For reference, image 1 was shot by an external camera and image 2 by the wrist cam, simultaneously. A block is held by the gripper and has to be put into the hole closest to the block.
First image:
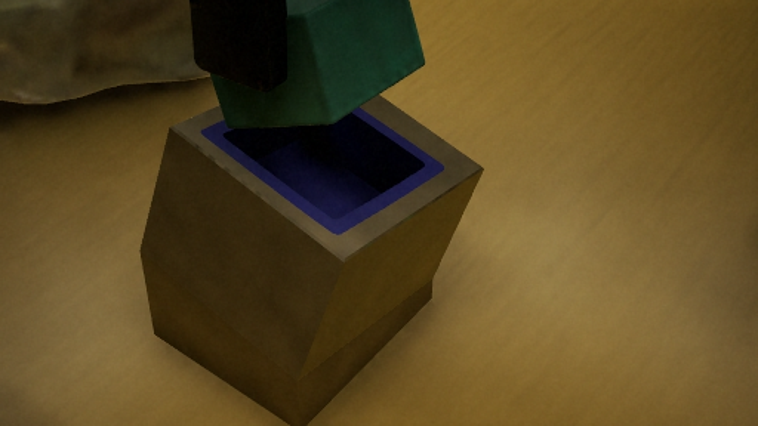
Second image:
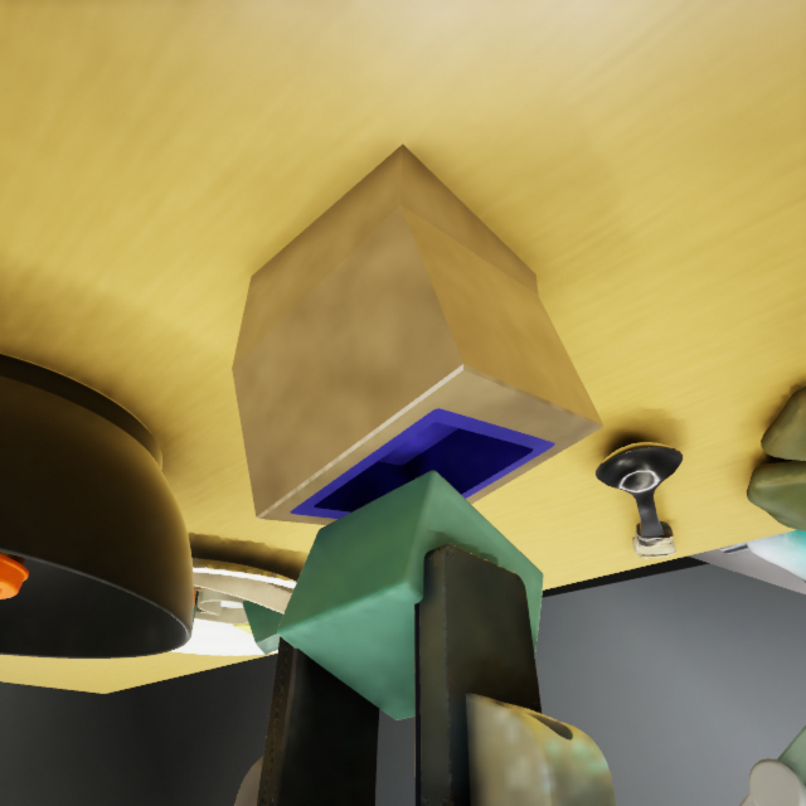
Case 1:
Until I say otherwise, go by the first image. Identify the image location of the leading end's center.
[327, 99]
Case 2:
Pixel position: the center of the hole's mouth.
[327, 150]
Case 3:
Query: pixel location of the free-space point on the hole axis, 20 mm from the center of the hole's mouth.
[351, 83]
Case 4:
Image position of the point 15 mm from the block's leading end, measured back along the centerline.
[309, 38]
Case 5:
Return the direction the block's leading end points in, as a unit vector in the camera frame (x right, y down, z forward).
[0.25, 0.88, 0.39]
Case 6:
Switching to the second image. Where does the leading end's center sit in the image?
[427, 547]
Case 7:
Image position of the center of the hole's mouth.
[426, 477]
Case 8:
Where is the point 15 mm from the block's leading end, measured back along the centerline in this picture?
[411, 608]
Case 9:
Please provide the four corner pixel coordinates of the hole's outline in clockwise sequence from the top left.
[311, 507], [437, 419], [535, 449], [418, 520]
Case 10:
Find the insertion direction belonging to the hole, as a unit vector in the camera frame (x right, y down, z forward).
[-0.27, -0.83, 0.50]
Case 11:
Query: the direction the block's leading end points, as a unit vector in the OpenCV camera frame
[0.24, -0.60, 0.76]
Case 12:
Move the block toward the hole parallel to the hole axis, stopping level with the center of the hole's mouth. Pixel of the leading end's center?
[408, 483]
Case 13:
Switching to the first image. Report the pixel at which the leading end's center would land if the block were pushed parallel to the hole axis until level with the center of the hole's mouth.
[310, 149]
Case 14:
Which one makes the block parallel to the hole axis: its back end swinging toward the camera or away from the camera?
toward
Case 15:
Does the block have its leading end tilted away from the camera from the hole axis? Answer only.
no
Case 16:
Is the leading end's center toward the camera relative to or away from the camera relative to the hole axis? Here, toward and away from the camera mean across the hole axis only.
toward
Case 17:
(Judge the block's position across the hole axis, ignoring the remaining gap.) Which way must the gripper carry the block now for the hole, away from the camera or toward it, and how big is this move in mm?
Away from the camera, 1.9 mm.
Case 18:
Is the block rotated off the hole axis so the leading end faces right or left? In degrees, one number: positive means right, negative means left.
34
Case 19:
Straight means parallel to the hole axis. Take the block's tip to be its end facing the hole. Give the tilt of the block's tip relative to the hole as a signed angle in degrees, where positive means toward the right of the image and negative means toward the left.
+34°
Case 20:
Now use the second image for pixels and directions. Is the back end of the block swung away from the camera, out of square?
No
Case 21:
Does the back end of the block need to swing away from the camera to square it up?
Yes
